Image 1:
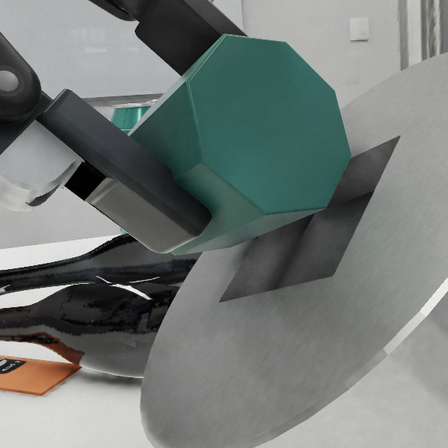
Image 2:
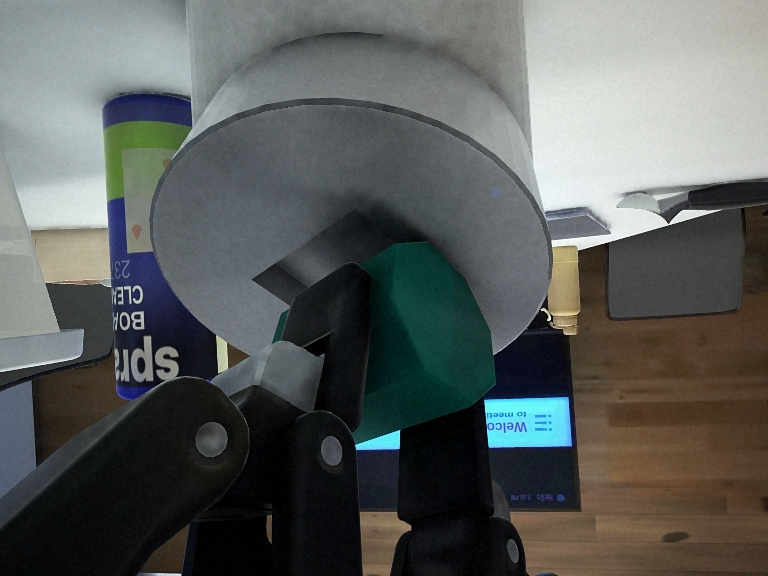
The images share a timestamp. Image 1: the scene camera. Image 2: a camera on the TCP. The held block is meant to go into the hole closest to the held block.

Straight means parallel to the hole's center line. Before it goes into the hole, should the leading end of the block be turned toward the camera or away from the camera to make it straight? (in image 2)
toward
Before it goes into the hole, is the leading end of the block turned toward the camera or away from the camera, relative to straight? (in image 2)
away
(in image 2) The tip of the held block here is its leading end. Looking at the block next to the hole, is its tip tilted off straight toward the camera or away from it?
Its tip is tilted off away from the camera.
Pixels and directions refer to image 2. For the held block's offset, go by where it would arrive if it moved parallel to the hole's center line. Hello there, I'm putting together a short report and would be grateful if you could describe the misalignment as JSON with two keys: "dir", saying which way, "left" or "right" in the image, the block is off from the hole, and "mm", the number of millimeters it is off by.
{"dir": "right", "mm": 11}
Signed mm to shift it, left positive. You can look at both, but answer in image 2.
11 mm
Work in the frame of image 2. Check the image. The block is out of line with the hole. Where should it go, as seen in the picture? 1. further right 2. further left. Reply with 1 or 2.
2
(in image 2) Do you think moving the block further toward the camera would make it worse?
Yes
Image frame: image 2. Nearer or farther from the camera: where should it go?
farther
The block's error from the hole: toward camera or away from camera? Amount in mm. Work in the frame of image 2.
Toward camera, 3 mm.
